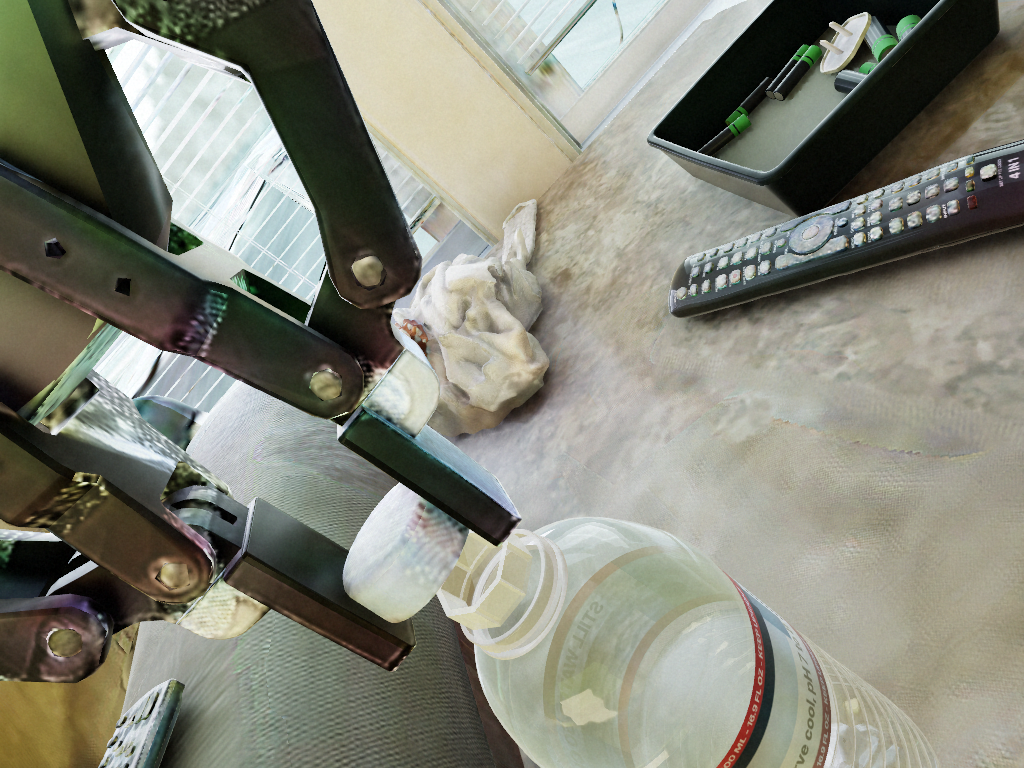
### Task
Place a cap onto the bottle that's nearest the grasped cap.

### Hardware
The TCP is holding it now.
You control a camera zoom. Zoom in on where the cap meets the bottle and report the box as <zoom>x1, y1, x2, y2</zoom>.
<zoom>290, 470, 550, 730</zoom>
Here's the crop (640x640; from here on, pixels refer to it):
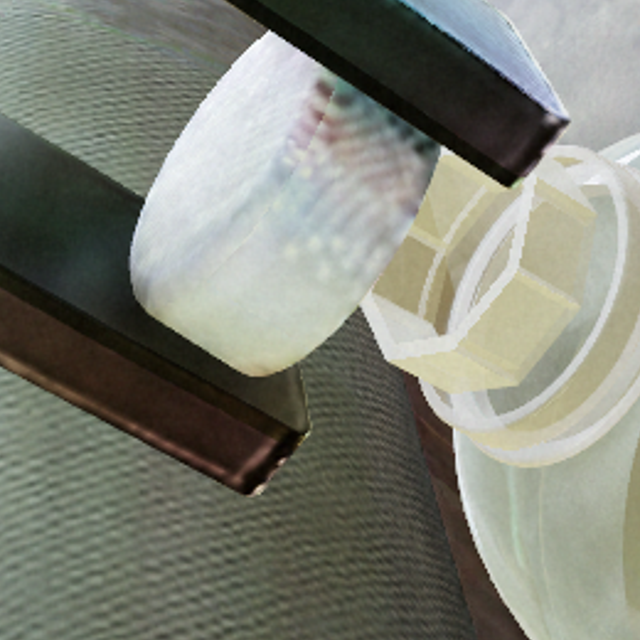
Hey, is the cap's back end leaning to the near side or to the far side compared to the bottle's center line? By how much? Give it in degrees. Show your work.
If it were straight, the cap would be seen about 58° from end-on
It's seen about 68° from end-on
Its back end leans 68 - 58 = 10° to the far side, so its leading end points to the near side
So: 10° to the far side
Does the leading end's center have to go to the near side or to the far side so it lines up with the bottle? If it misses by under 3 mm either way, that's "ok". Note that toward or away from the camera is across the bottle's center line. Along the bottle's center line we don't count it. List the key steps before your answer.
Leading end at (336, 216), bottle at (445, 240)
Gap along the axis ≈ 14.2 mm
Pushed straight on, it lands at (464, 287)
Its miss has a component of 37.8 px to the near side
Scale that way ≈ 6.94 px/mm
Offset = 37.8 / 6.94 = 5.4 mm
So: Far side
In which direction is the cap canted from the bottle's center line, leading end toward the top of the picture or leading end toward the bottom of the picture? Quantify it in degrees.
3° down
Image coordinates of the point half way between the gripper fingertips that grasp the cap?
(396, 248)
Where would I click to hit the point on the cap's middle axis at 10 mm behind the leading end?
(235, 150)
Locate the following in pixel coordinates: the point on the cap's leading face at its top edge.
(428, 70)
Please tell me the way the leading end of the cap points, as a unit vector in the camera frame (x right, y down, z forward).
[0.73, 0.59, 0.34]
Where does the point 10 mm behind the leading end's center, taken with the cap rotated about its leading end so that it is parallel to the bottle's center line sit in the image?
(238, 161)
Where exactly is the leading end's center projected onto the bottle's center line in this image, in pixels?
(322, 170)
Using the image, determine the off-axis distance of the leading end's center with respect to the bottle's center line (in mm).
6.0
